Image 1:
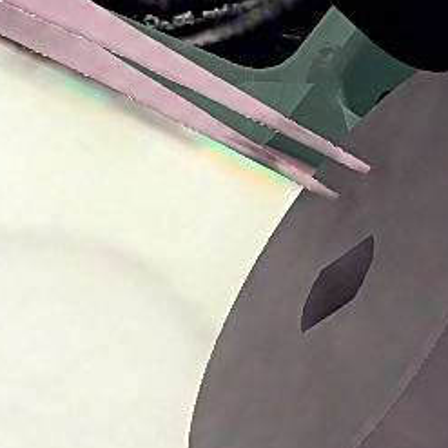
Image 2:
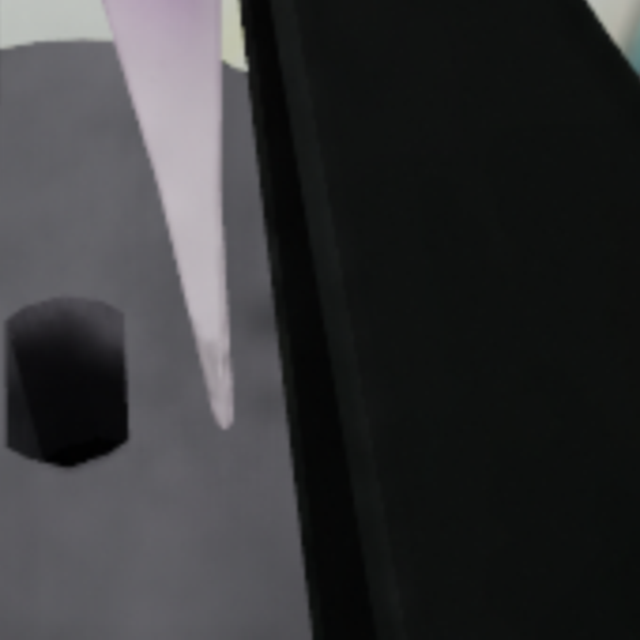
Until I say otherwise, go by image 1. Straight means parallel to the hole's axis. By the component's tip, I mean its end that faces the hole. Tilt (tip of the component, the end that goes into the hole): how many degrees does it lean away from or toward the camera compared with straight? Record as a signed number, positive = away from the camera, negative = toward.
-3°
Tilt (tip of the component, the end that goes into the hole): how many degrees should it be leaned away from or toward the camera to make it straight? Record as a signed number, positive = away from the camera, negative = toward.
3°
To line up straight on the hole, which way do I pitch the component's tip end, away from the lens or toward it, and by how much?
Away from the lens, 3°
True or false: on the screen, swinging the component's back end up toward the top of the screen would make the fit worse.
False
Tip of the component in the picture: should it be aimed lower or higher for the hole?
lower
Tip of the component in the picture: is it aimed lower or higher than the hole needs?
higher
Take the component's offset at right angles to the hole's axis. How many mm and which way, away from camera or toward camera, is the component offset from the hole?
4.5 mm away from the camera.
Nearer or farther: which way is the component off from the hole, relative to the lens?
Farther
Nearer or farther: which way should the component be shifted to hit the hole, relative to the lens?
Nearer
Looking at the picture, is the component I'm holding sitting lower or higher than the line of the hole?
higher
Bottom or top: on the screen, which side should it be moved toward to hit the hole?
bottom
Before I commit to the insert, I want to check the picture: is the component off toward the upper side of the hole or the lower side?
It's off toward the upper side in the picture.
